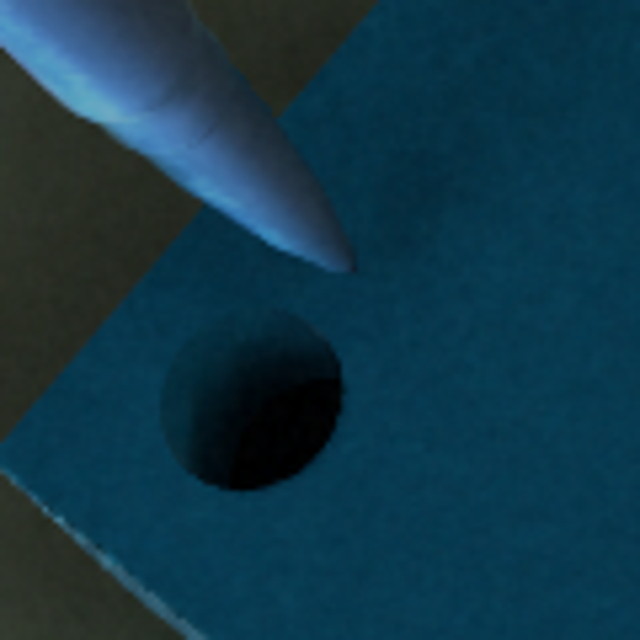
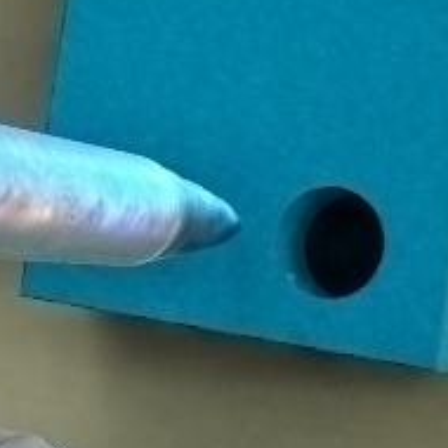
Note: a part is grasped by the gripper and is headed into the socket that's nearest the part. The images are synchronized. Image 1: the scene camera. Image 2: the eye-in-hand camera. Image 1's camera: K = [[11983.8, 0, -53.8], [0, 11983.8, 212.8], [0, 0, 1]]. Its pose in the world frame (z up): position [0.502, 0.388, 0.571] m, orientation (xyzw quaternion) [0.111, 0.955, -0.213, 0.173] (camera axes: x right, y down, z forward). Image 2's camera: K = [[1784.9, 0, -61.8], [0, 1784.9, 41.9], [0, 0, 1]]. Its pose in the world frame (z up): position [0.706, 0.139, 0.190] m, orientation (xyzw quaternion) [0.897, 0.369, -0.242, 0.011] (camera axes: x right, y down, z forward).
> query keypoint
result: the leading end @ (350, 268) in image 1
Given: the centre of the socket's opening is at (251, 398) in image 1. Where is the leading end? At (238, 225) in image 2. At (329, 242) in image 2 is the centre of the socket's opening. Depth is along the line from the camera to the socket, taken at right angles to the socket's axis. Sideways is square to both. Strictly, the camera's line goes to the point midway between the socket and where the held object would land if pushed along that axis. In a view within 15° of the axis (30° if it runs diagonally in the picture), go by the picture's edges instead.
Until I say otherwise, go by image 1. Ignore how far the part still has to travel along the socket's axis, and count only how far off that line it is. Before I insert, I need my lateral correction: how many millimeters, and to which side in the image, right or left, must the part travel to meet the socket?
8.6 mm, left
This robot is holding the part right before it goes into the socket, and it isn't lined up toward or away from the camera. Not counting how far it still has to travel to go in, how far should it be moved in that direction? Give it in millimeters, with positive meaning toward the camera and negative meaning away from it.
+0.7 mm
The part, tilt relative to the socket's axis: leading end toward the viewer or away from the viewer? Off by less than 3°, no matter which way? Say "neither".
neither
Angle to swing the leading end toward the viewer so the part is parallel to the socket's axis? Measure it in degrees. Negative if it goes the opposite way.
-1
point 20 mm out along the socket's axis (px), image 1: (113, 261)
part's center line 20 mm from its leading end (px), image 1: (208, 127)
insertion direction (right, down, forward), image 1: [0.38, 0.37, 0.85]
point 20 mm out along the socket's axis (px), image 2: (270, 228)
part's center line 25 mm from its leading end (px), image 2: (153, 210)
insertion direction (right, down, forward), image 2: [0.44, 0.16, 0.88]
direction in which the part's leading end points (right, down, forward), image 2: [0.43, 0.14, 0.89]
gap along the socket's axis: 1.3 mm
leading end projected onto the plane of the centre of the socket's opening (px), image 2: (242, 226)
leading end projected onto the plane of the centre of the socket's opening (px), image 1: (359, 277)
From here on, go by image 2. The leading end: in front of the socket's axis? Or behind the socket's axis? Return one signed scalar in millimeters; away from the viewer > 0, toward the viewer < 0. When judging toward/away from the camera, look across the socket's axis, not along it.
8.6
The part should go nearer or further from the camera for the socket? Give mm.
Nearer, 8.6 mm.
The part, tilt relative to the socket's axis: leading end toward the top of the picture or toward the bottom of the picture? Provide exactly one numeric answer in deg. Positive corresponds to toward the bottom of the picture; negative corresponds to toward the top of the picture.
-1
